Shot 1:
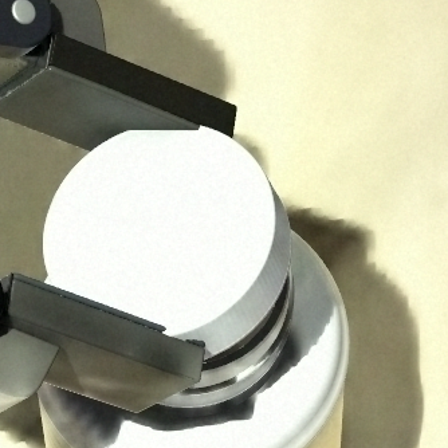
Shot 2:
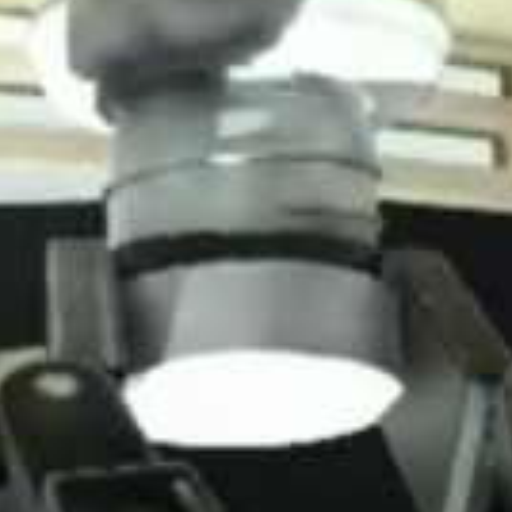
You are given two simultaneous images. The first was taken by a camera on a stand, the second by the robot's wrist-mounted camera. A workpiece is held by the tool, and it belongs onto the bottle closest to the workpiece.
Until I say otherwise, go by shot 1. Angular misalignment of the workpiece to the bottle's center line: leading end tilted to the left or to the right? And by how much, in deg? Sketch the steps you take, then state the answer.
Leading end at (174, 257)
10 mm back along its center line: (159, 231)
If it were straight, that would be at (173, 232)
The difference has a component of 13.7 px to the left
At about 6.12 px/mm, that's 13.7 / 6.12 = 2.2 mm
Its back end leans asin(2.2 / 10) = 13° that way, so its leading end points to the right
=> 13° right
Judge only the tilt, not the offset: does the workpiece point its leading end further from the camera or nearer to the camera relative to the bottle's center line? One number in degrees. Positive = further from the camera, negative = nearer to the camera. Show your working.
Leading end at (174, 257)
10 mm back along its center line: (159, 231)
If it were straight, that would be at (173, 232)
The difference has a component of 2.2 px further from the camera
At about 5.56 px/mm, that's 2.2 / 5.56 = 0.4 mm
Its back end leans asin(0.4 / 10) = 2° that way, so its leading end points nearer to the camera
=> -2
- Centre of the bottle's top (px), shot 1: (186, 278)
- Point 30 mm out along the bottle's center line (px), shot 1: (182, 202)
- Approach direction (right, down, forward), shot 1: [0.03, 0.40, 0.92]
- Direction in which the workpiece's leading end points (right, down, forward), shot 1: [0.26, 0.41, 0.87]
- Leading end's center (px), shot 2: (244, 319)
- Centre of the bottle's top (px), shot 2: (243, 255)
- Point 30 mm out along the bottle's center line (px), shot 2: (243, 491)
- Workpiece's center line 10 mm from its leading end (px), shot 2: (247, 395)
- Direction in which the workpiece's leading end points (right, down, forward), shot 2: [0.01, -0.95, 0.31]
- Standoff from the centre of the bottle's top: 8.5 mm
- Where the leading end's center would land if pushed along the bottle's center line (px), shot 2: (244, 252)
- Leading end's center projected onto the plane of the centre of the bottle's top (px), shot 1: (175, 278)
